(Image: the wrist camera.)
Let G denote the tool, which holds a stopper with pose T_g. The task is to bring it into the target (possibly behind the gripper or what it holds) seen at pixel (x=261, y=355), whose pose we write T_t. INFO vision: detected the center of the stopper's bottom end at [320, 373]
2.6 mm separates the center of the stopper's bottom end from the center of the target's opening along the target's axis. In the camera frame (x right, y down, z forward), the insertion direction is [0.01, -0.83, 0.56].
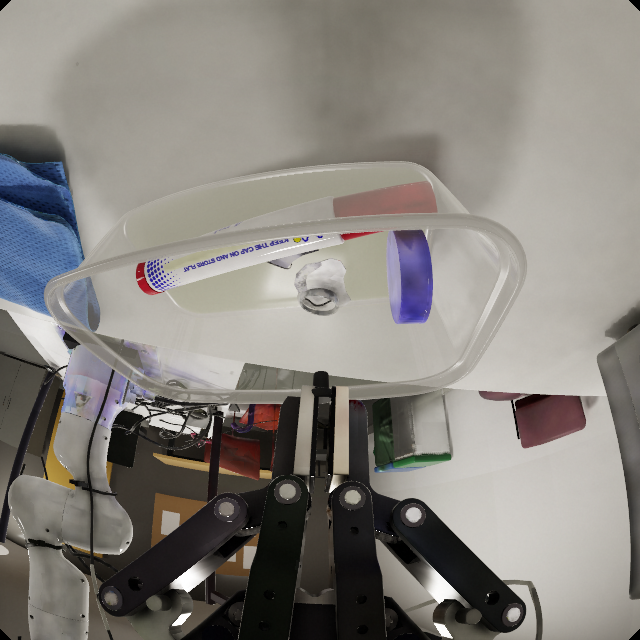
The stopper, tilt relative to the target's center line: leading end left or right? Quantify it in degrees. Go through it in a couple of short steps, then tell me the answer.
Leading end at [320, 373]
10 mm back along its center line: [321, 397]
If it were straight, that would be at [320, 397]
The difference has a component of 0.3 px right
At about 2.67 px/mm, that's 0.3 / 2.67 = 0.1 mm
Its rear end leans asin(0.1 / 10) = 1° that way, so its leading end points left
Final answer: 1 degree left
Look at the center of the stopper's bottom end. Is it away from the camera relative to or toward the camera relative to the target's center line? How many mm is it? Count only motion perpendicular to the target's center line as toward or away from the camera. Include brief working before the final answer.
Leading end at [320, 373], target at [261, 355]
Gap along the axis ≈ 2.6 mm
Pushed straight in, it lands at [321, 367]
Its miss has a component of 7.5 px away from the camera
Scale that way ≈ 1.16 px/mm
Offset = 7.5 / 1.16 = 6.5 mm
Final answer: 6.5 mm away
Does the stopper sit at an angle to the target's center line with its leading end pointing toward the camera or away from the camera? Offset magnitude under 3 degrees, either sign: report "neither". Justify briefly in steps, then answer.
If it were straight, the stopper would be seen about 66° from end-on
It's seen about 66° from end-on
Its rear end leans 66 - 66 = 0°
Final answer: neither
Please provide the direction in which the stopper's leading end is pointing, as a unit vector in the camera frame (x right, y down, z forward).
[0.00, -0.83, 0.56]
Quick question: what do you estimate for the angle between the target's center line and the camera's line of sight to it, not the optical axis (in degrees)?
63
